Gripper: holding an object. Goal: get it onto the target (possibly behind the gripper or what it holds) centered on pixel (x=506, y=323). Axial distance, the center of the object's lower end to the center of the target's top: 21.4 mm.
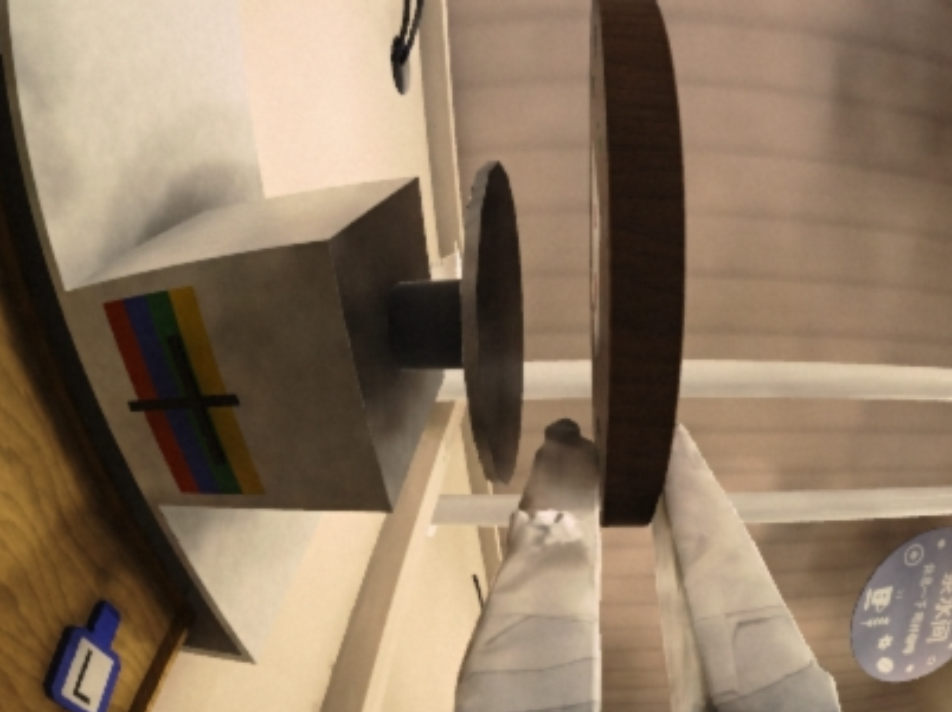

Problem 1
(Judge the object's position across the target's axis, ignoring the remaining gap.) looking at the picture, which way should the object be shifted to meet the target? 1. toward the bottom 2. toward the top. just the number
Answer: 1
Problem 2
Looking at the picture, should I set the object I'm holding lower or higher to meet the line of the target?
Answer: lower
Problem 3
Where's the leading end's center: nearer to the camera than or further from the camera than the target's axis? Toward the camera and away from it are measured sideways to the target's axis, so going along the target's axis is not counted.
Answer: further
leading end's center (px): (595, 256)
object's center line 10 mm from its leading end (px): (634, 256)
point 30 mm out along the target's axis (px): (633, 321)
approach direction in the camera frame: [-1.00, 0.01, 0.03]
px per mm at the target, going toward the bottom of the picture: 4.2
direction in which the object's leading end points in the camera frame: [-1.00, 0.01, 0.02]
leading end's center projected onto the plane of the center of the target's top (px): (511, 258)
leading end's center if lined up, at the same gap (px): (597, 321)
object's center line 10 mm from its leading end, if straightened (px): (634, 256)
